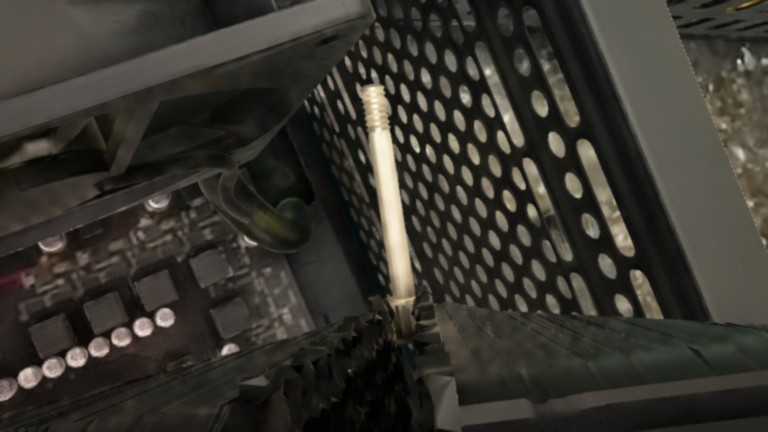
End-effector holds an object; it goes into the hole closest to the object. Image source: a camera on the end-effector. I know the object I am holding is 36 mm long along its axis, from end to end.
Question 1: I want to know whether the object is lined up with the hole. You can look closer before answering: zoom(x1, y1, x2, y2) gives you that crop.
zoom(150, 0, 530, 380)
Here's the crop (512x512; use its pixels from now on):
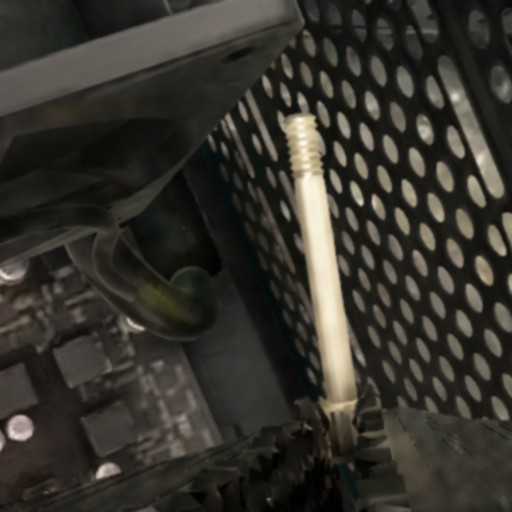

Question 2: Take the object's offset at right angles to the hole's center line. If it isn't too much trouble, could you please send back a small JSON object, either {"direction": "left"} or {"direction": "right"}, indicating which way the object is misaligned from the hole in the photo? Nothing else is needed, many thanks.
{"direction": "right"}

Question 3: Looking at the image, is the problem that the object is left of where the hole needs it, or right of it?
It's right of it.

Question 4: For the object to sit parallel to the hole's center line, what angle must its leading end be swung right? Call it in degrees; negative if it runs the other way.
-14

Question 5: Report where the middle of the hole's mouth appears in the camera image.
(239,54)

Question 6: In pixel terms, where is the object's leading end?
(298,114)

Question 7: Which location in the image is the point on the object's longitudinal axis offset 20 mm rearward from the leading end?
(328,306)

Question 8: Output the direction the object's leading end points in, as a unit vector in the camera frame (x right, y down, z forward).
[-0.15, -0.99, -0.03]

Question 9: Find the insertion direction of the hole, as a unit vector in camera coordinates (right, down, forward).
[-0.39, -0.92, -0.04]

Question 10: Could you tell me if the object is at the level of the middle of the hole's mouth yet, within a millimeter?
No

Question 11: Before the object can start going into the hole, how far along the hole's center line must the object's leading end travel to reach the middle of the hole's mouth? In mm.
8 mm

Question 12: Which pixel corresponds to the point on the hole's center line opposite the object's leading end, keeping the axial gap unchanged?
(271,128)

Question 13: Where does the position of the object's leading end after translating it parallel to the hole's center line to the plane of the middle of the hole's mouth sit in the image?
(266,39)

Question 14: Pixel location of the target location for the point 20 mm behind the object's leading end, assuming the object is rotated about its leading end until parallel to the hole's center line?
(374,292)

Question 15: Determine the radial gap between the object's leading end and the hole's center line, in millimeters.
4

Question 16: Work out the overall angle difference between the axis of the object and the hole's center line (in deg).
14
